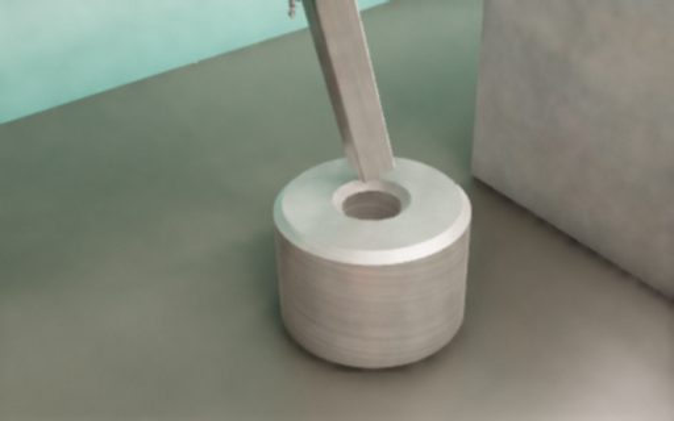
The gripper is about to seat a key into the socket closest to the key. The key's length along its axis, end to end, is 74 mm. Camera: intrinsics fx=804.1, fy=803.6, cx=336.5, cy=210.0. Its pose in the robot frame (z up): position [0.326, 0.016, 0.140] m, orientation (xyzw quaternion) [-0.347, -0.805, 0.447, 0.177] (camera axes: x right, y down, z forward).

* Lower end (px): [372, 167]
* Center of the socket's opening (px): [371, 198]
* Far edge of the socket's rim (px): [371, 179]
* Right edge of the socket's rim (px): [409, 198]
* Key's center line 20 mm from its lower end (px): [354, 99]
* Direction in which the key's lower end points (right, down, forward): [0.21, 0.65, 0.73]
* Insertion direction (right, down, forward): [0.02, 0.84, 0.54]
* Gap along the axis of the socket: 6.0 mm
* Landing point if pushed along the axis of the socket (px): [372, 190]
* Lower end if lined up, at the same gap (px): [371, 175]
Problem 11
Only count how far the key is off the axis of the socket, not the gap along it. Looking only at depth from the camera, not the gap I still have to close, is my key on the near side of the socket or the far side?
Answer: It's on the far side.
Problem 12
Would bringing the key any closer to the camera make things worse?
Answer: No
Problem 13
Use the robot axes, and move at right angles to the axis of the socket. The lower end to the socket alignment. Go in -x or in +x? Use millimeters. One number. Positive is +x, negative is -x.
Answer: 2.7
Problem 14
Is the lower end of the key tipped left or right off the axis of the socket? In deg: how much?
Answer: 10.3° right
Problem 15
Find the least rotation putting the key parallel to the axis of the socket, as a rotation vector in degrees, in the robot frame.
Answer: [3, -19, 0]
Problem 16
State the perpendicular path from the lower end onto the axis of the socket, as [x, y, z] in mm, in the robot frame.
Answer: [2.7, 2.2, 0.0]
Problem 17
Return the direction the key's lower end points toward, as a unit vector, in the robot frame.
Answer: [-0.32, -0.05, -0.94]
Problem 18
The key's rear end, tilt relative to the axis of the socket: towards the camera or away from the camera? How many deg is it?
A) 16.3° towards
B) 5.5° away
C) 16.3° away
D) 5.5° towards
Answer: A
